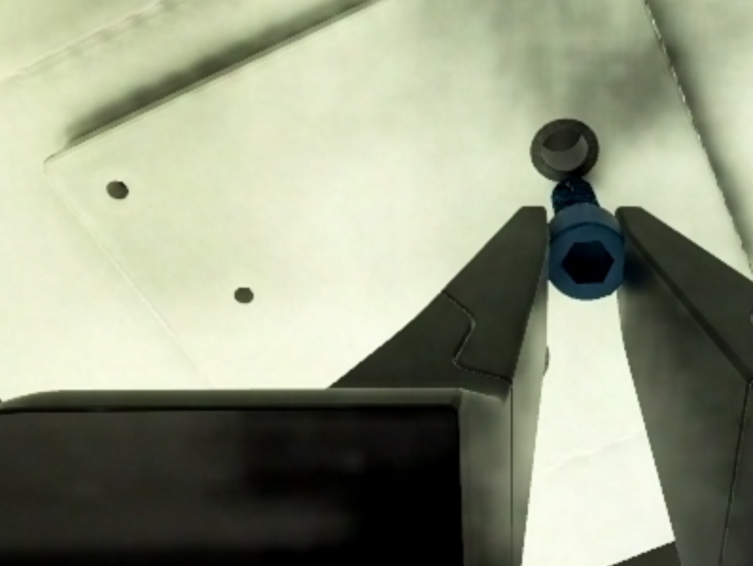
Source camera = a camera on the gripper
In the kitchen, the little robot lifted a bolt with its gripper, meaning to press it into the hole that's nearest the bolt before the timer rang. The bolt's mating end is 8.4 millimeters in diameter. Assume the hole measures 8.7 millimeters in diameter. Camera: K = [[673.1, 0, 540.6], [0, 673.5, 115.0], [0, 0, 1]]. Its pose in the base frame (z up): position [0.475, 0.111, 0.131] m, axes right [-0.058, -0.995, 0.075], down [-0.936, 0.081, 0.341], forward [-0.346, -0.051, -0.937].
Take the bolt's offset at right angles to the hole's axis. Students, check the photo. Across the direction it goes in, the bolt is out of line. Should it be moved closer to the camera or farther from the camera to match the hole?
Closer
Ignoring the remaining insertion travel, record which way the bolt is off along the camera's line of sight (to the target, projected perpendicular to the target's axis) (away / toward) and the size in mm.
Away, 8.6 mm
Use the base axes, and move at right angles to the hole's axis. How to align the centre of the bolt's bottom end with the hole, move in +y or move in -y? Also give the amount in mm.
+y, 0.9 mm
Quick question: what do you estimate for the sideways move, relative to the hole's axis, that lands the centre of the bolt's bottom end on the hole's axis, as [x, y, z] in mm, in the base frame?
[8.6, 0.9, 0.0]
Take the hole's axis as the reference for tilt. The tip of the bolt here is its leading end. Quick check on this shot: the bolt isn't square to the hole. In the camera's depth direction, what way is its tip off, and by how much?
Away from the camera, 8°
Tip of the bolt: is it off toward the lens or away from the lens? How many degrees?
Away from the lens, 8°
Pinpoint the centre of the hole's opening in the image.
(564, 151)
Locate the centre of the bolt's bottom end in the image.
(572, 196)
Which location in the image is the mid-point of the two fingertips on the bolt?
(572, 237)
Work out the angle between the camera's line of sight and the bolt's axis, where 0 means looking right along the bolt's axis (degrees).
20°
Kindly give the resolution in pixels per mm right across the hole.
5.3
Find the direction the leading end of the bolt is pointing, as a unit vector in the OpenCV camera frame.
[-0.02, -0.21, 0.98]
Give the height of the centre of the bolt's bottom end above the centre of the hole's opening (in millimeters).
2.1 mm
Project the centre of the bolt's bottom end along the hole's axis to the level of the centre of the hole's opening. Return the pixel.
(571, 191)
